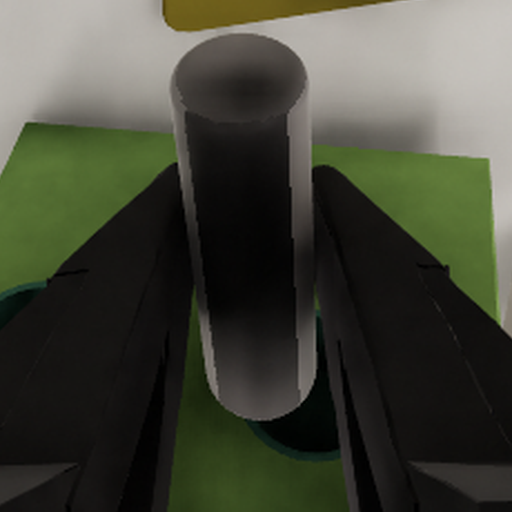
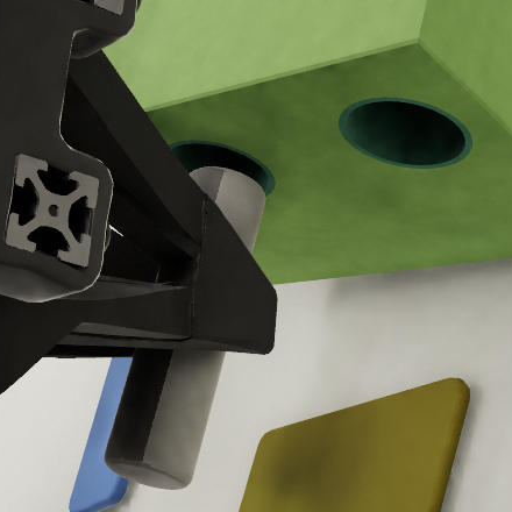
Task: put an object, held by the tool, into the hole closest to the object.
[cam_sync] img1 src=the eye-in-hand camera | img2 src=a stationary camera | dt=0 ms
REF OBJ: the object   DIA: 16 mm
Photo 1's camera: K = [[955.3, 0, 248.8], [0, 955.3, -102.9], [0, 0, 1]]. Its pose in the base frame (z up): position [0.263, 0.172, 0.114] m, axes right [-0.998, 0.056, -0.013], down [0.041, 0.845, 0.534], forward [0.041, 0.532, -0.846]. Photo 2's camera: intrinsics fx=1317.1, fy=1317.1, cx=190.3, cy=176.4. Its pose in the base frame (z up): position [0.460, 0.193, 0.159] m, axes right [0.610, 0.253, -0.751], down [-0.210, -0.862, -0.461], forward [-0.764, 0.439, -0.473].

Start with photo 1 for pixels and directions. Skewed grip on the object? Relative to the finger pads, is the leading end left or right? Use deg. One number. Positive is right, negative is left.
+1
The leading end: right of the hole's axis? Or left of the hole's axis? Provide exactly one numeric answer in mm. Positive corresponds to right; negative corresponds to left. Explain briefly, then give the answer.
Leading end at [262, 371], hole at [314, 380]
Gap along the axis ≈ 5.6 mm
Pushed straight in, it lands at [263, 393]
Its miss has a component of 51.4 px left
Scale that way ≈ 6.65 px/mm
Offset = 51.4 / 6.65 = 7.7 mm
Final answer: -7.7
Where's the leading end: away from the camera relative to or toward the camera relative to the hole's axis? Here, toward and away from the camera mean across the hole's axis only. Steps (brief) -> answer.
Photo 1: leading end at [262, 371], hole at [314, 380]
Photo 2: leading end at [227, 183], hole at [217, 171]
Let g be the gap along the axis, d the offset away from photo 1's camera, and s the offset to the right in photo 1
s ≈ -7.7 mm
In photo 1 it looks 1.2 mm out along the axis: 0.51 g + 0.86 d + 0.04 s = 1.2
In photo 2 it looks 1.7 mm out along the axis: 0.89 g + 0.23 d + 0.38 s = 1.7
Solving: g = 5.6 mm, d = -1.6 mm
Final answer: toward
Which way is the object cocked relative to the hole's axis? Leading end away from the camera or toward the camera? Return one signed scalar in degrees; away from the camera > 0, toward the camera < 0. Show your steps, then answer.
If it were straight, the object would be seen about 31° from end-on
It's seen about 31° from end-on
Its back end leans 31 - 31 = 0°
Final answer: 0
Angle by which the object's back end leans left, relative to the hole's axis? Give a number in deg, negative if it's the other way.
0
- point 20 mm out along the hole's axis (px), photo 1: [311, 298]
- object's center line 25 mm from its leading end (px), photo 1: [253, 262]
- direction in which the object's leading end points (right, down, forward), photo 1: [0.05, 0.85, 0.53]
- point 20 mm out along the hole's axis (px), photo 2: [191, 260]
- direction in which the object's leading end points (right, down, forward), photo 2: [0.25, -0.86, 0.44]
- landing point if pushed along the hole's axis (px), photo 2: [234, 158]
